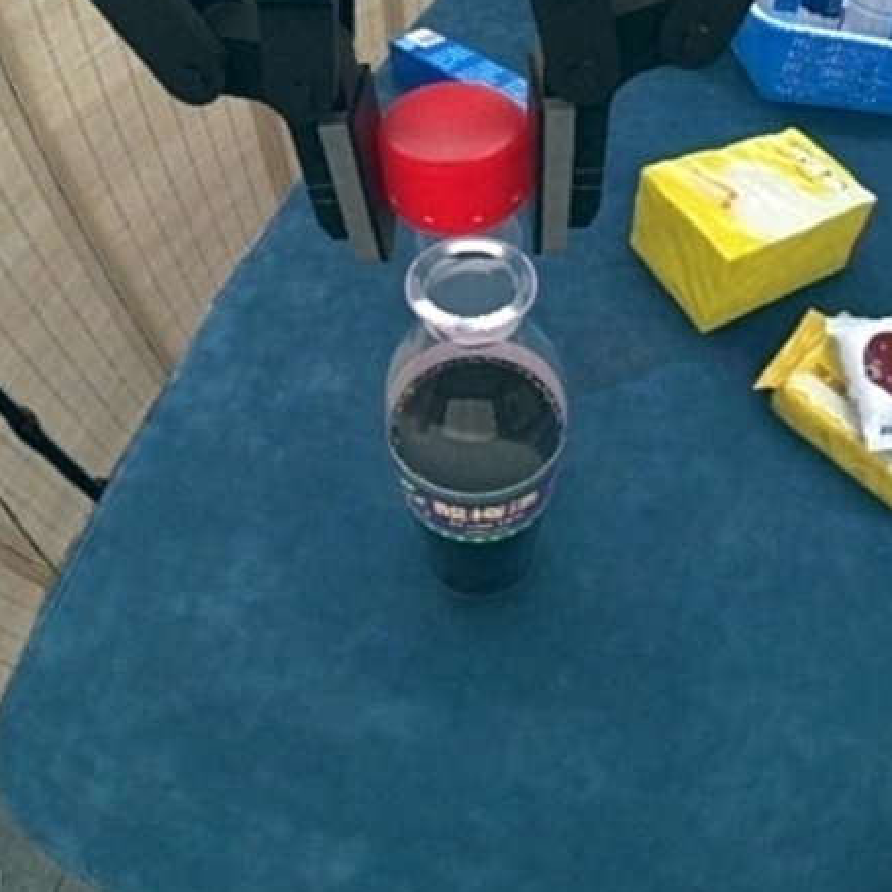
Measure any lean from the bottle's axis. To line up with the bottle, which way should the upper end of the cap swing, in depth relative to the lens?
Away from the lens

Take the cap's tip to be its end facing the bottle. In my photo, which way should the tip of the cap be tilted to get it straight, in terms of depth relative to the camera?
Toward the camera

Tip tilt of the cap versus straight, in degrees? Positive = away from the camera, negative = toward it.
+4°

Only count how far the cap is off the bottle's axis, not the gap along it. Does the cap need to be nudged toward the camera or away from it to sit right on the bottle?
Away from it

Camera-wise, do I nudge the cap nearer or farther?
farther

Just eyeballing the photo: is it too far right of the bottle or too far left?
It's too far left.
